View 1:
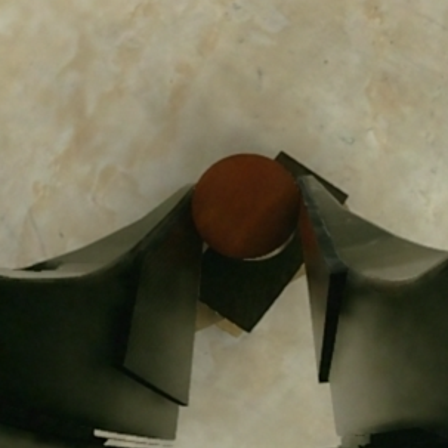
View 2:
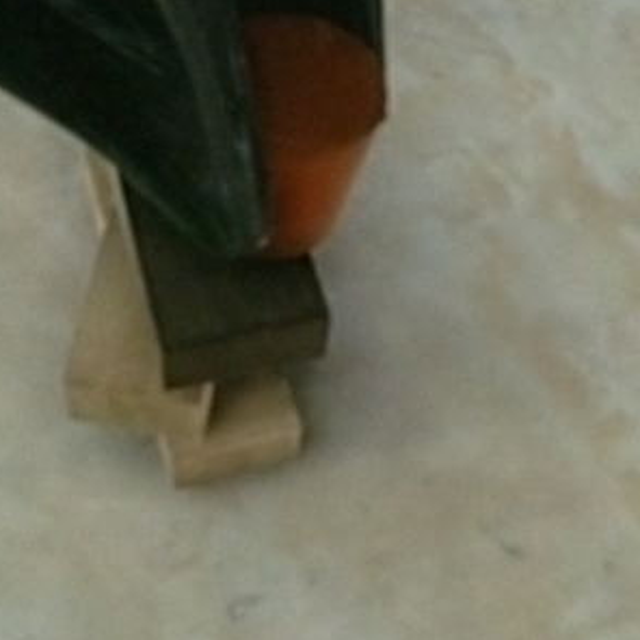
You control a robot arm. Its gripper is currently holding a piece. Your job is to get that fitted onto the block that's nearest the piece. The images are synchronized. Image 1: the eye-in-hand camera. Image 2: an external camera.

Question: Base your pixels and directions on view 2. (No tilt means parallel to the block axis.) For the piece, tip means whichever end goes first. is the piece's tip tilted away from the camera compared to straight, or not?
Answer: no
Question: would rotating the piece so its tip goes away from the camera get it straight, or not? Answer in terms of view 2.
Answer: yes
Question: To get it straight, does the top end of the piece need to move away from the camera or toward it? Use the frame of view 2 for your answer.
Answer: Toward
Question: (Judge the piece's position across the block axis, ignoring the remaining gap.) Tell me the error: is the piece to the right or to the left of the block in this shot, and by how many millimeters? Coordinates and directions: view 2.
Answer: To the right, 10.0 millimeters
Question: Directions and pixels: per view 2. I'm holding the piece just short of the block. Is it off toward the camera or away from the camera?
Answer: It's off toward the camera.
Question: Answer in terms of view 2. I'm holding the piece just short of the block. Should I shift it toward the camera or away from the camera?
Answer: I should shift it away from the camera.
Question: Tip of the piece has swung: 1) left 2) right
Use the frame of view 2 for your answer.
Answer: 1
